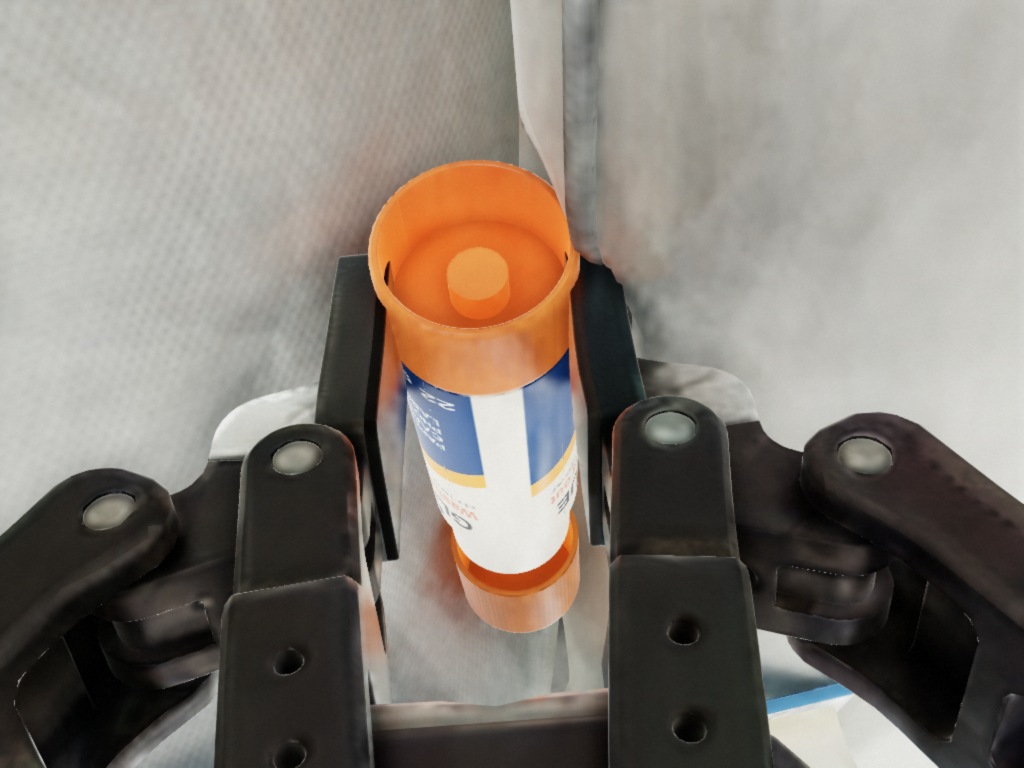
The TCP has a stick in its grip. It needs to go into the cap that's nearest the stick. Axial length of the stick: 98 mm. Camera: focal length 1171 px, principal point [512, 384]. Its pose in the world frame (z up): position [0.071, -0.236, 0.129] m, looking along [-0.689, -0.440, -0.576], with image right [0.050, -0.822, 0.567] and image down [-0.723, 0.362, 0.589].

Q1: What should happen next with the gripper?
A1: Tilt the stick's back end 4° away from the camera, pivoting on its leading end. Shift the stick 1.6 mm away from the camera. Then slide it straight in.

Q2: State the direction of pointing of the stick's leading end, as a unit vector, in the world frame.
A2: [-0.94, -0.27, -0.22]

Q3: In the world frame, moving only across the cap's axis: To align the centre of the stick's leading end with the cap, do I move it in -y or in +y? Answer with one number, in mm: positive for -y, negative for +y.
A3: 0.8

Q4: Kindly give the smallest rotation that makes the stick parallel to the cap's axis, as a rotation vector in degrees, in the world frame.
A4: [-1, 4, -1]
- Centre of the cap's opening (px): [514, 535]
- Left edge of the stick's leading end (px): [452, 526]
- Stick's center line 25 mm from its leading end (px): [504, 468]
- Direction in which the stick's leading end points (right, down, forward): [0.05, 0.45, 0.89]
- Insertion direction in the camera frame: [0.07, 0.51, 0.86]
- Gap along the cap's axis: 12.7 mm
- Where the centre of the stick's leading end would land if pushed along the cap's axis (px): [514, 542]
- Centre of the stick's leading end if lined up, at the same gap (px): [510, 509]
